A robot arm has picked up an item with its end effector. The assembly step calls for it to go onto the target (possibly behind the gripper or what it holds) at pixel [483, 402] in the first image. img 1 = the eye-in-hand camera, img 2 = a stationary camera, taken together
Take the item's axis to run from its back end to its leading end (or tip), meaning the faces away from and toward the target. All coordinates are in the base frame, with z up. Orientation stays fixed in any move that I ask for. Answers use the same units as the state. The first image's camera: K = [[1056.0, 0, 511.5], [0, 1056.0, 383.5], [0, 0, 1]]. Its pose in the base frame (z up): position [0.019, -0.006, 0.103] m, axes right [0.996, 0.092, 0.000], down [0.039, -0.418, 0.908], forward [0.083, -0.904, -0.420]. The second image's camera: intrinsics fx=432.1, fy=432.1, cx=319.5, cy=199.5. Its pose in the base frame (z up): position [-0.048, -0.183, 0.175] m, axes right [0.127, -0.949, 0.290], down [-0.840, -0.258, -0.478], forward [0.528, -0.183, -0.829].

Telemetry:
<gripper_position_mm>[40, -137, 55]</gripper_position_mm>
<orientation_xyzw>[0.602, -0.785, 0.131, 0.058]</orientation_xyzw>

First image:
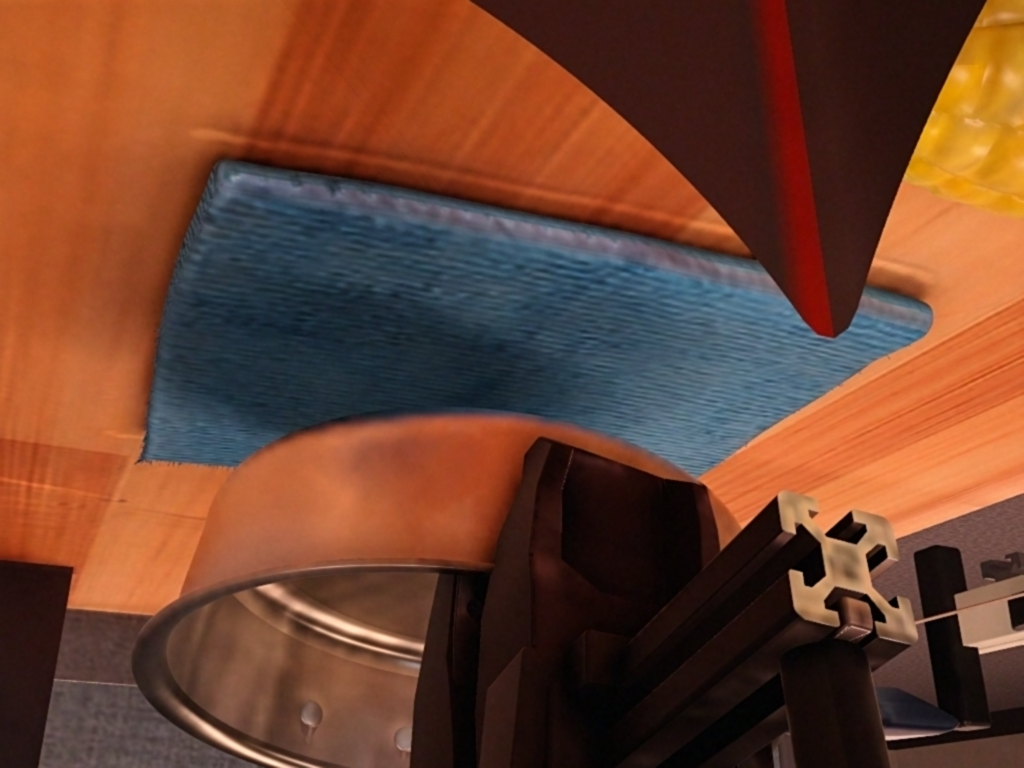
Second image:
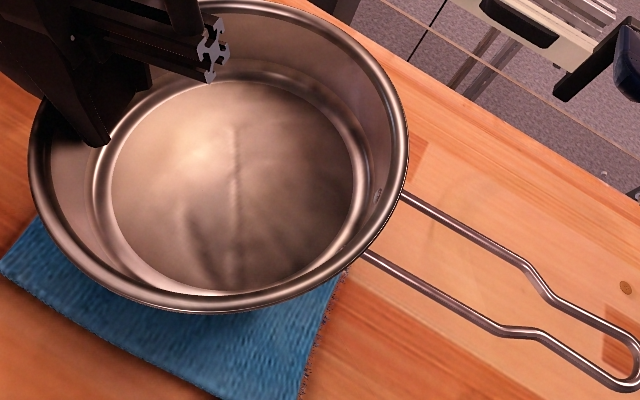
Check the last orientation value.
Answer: [0.602, -0.785, 0.131, 0.058]
